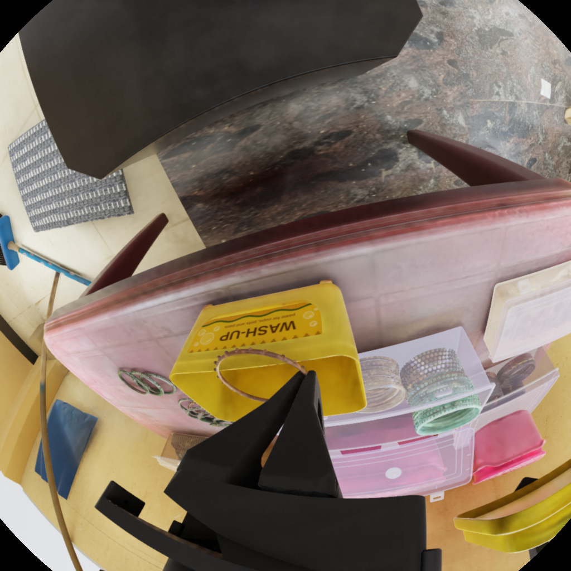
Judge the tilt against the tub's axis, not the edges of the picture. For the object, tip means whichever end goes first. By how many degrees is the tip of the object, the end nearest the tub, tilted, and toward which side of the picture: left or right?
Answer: 6° to the right

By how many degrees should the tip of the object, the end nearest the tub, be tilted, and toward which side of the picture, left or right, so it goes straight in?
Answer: 6° to the left

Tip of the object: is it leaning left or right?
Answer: Right.

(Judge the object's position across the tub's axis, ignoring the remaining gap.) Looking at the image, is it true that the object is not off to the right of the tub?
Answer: Yes

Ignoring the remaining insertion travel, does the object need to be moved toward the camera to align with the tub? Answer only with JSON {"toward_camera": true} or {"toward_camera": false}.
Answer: {"toward_camera": false}

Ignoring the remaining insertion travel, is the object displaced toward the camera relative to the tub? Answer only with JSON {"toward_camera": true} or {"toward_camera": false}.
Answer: {"toward_camera": true}
